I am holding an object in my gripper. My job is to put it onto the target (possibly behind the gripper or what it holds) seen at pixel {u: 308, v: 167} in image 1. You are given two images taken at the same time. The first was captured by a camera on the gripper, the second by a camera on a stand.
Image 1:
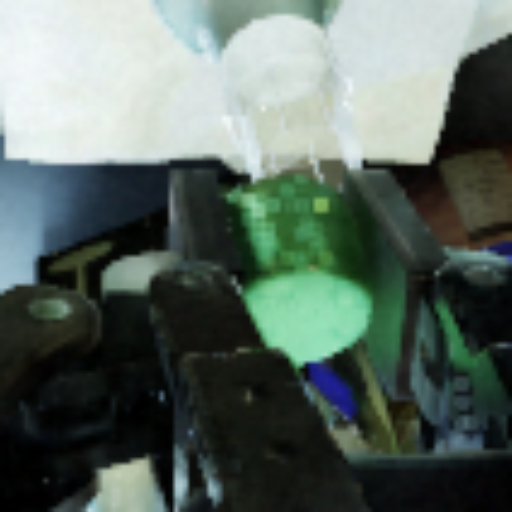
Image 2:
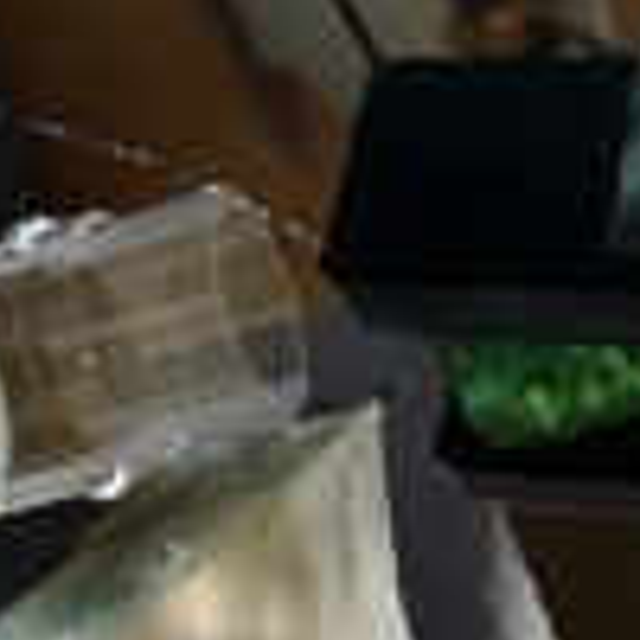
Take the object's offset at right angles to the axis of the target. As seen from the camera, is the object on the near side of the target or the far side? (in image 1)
near

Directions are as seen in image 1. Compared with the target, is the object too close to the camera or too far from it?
Too close

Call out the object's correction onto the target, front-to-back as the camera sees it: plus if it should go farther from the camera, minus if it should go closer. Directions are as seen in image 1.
+2.8 mm

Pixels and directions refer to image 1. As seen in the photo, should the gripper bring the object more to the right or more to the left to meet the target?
It should bring it more to the right.

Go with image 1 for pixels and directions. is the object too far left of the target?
yes

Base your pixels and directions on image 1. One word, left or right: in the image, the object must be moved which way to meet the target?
right
